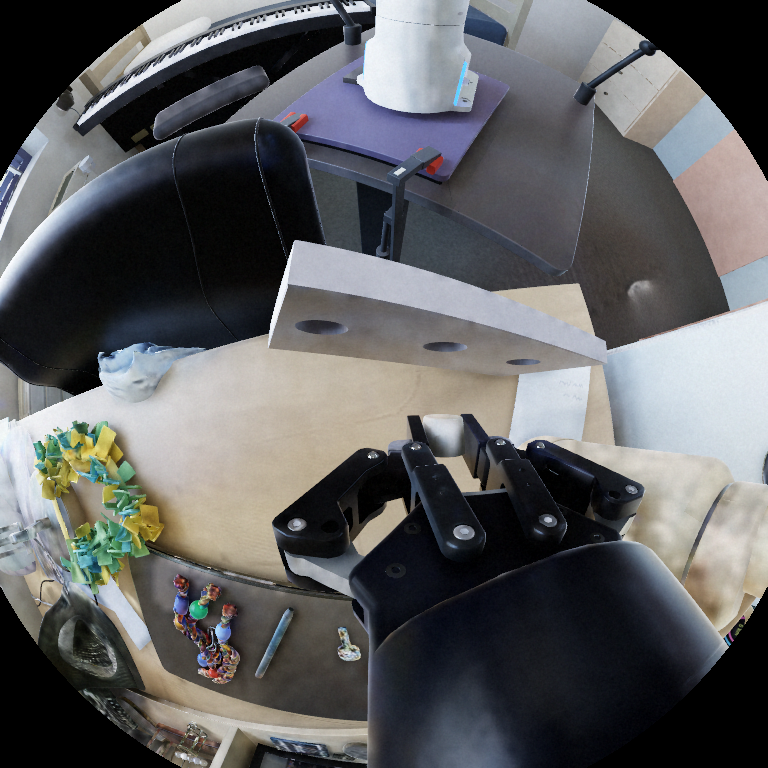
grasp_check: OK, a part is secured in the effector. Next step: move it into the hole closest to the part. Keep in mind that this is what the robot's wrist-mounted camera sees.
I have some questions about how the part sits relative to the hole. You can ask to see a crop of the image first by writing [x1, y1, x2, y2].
[340, 310, 510, 480]
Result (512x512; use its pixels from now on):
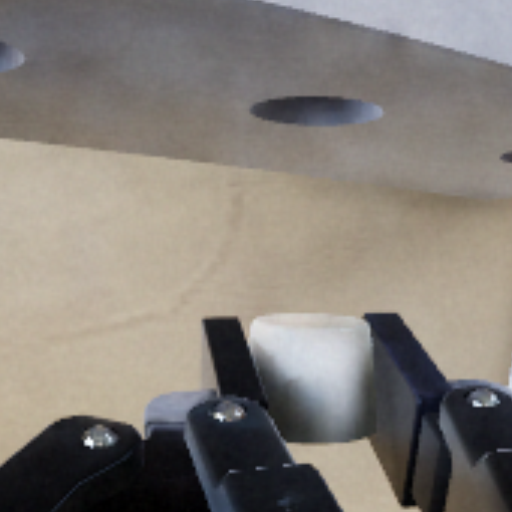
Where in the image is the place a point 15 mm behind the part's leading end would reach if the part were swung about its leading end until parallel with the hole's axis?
[307, 400]
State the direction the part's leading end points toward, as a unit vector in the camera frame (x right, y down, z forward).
[0.01, -1.00, -0.01]
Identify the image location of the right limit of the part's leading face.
[370, 320]
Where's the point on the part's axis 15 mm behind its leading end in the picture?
[308, 399]
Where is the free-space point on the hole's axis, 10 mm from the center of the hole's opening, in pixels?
[315, 164]
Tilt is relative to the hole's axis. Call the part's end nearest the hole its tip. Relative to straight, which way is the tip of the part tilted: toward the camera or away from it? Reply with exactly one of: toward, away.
toward
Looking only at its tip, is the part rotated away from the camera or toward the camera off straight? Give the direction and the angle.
Toward the camera, 6°
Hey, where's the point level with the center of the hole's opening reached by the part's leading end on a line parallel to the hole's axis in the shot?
[315, 111]
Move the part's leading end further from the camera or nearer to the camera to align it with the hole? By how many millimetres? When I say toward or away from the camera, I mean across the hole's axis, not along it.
Can't tell exactly from this view: probably between 3 mm nearer and 8 mm further. I'd look again from closer, or from another side.
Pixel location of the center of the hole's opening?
[316, 112]
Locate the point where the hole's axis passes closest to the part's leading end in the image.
[311, 319]
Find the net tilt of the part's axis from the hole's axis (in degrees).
6
